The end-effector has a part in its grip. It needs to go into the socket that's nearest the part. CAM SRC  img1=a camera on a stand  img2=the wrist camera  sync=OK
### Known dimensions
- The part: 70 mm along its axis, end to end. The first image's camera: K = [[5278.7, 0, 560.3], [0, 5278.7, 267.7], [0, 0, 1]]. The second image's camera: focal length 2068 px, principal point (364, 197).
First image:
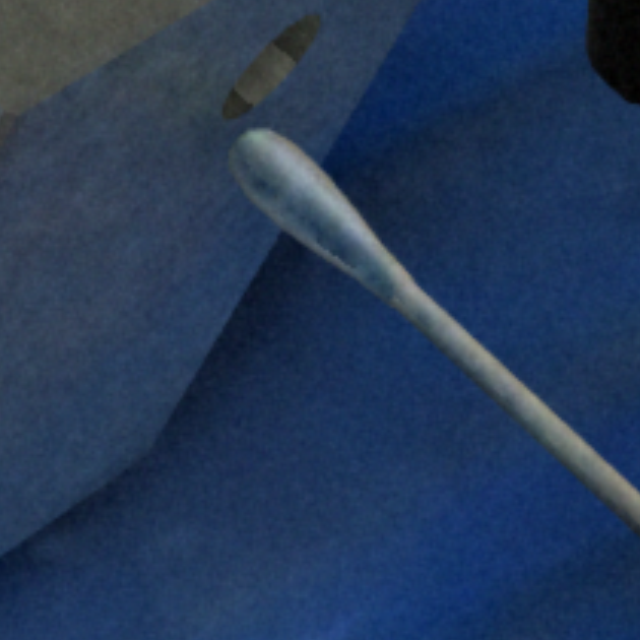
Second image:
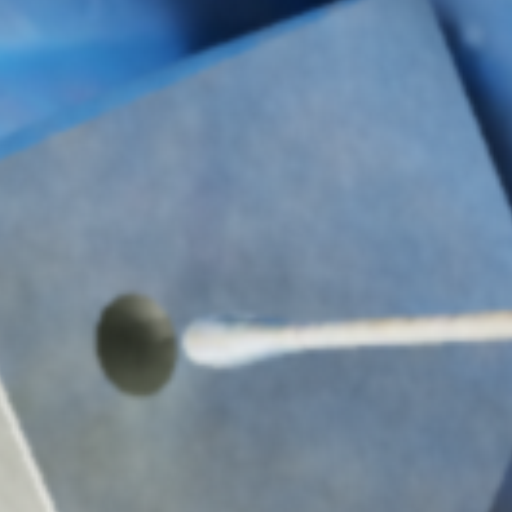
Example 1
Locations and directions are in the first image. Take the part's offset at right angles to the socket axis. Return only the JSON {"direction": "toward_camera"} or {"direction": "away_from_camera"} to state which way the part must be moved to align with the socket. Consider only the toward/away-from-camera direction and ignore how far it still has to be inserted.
{"direction": "toward_camera"}

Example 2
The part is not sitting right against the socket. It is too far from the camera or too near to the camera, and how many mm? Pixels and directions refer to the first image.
Too far from the camera, by 1.9 mm.

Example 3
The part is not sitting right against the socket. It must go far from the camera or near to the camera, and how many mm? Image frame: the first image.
Near to the camera, by 1.9 mm.

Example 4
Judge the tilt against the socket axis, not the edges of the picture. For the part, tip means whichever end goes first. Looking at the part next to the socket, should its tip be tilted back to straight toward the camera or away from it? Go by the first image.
Its tip should be tilted back toward the camera.

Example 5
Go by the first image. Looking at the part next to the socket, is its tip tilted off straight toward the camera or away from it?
Its tip is tilted off away from the camera.

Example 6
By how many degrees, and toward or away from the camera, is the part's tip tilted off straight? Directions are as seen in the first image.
7.3 degrees, away from the camera.

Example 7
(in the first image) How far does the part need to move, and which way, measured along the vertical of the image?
4.8 mm toward the top
